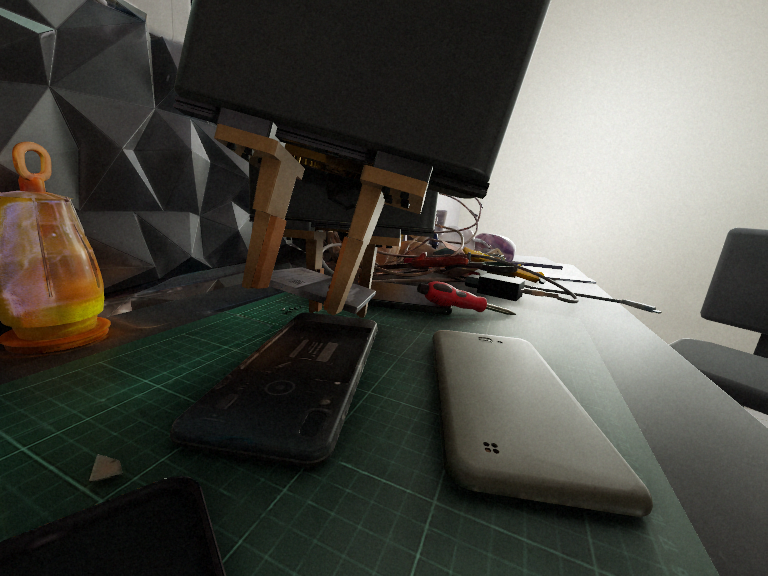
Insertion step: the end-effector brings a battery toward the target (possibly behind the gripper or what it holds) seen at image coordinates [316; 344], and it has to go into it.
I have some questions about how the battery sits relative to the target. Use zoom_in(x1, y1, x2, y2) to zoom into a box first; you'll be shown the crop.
zoom_in(160, 200, 400, 440)
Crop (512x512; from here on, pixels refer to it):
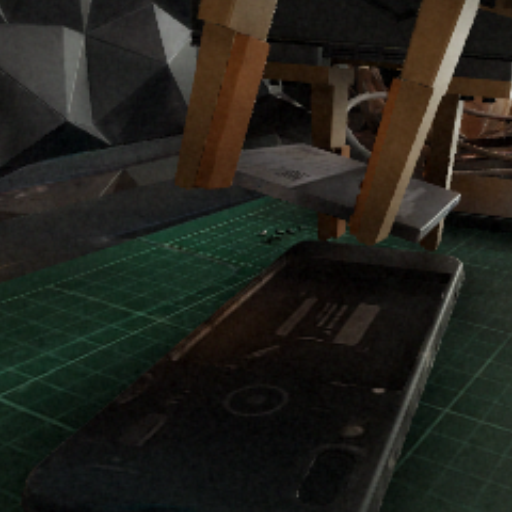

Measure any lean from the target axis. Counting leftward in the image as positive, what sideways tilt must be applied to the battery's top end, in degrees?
14°

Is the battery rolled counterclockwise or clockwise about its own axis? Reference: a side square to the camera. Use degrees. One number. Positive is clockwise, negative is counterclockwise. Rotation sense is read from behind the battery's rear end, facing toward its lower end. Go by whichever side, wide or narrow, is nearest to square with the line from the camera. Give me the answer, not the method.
14

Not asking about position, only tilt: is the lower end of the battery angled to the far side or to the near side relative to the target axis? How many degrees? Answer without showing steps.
near side, 4 degrees

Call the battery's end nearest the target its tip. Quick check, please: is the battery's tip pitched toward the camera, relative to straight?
Yes

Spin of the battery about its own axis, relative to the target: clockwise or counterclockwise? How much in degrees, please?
clockwise, 1 degree

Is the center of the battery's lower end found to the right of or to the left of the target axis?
right

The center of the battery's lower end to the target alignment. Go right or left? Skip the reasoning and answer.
left
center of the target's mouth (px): [333, 309]
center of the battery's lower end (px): [347, 189]
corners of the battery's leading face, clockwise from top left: [187, 170], [300, 152], [458, 203], [417, 245]
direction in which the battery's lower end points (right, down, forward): [-0.29, 0.95, 0.13]
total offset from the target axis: 3.1 mm
